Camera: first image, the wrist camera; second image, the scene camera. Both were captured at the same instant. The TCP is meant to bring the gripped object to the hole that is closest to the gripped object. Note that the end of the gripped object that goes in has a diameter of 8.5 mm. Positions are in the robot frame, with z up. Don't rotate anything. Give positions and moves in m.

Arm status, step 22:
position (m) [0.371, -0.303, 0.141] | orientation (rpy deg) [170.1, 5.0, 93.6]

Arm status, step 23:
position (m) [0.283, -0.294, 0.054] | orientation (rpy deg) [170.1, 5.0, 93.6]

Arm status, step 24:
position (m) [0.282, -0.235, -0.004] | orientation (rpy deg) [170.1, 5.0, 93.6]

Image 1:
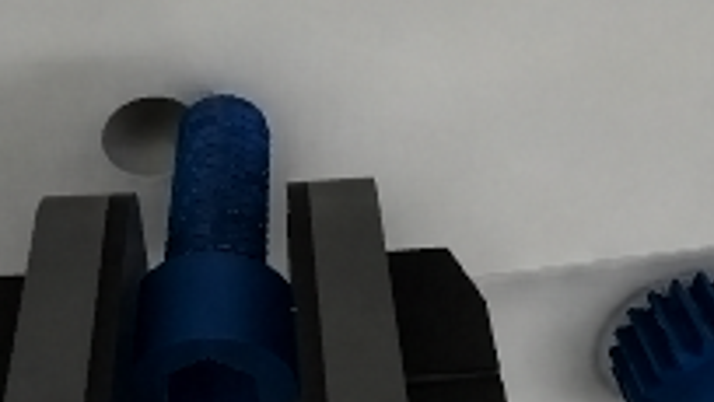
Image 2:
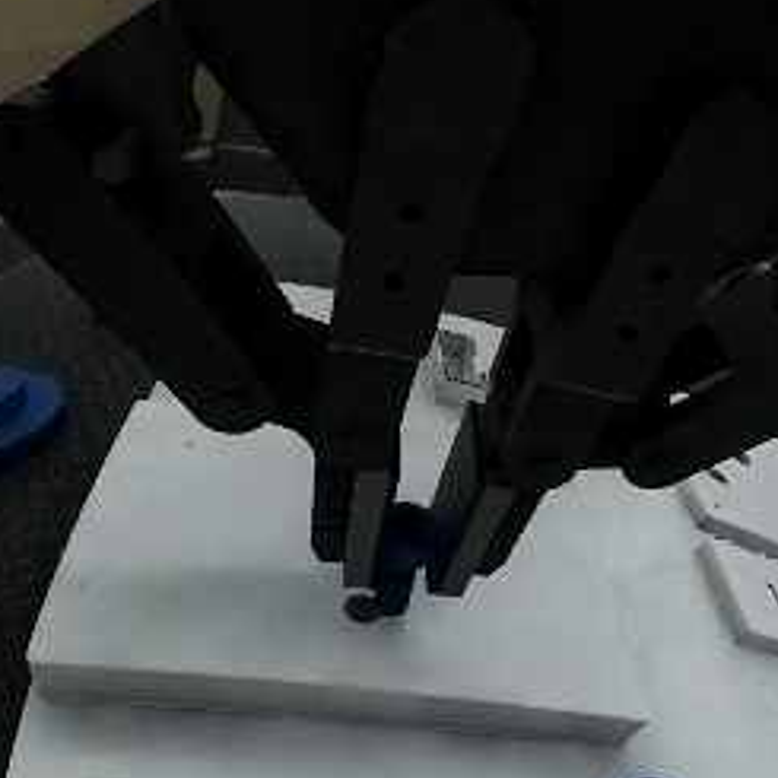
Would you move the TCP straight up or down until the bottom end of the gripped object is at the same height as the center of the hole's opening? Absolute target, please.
[0.282, -0.235, -0.005]

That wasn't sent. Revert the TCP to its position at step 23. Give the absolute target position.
[0.283, -0.294, 0.054]
